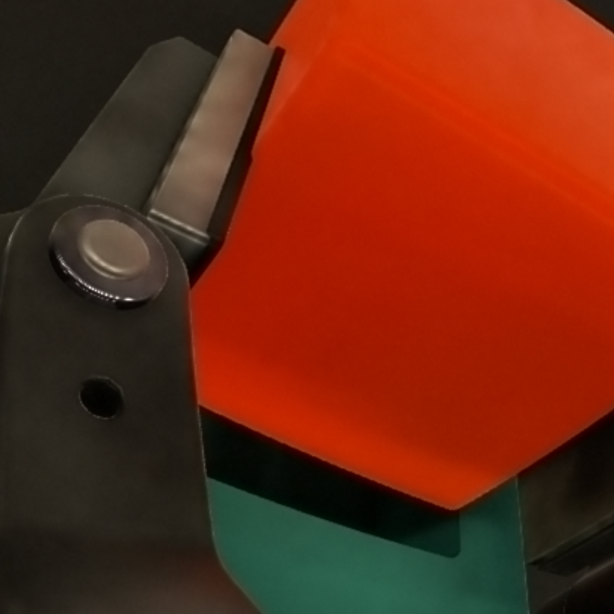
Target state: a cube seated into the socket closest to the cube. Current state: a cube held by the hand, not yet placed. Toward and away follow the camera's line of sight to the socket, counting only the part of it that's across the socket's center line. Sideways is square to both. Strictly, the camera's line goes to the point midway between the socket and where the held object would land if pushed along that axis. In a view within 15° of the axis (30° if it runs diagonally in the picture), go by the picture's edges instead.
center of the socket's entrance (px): (307, 351)
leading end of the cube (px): (322, 309)
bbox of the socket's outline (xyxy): [83, 167, 461, 562]
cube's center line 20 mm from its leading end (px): (402, 224)
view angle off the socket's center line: 48°
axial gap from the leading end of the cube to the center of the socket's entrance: 2.2 mm
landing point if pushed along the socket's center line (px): (314, 318)
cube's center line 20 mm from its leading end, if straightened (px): (399, 216)
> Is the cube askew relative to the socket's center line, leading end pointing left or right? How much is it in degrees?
left, 3°
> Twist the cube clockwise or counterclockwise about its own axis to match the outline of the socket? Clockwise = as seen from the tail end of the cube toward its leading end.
counterclockwise
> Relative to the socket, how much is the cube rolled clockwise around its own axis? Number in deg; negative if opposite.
2
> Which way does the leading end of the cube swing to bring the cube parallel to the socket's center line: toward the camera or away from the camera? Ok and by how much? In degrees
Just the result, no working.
toward, 3°
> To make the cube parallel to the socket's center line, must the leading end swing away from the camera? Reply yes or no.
no
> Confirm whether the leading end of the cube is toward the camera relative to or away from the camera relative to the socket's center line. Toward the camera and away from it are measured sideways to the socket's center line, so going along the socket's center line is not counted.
away
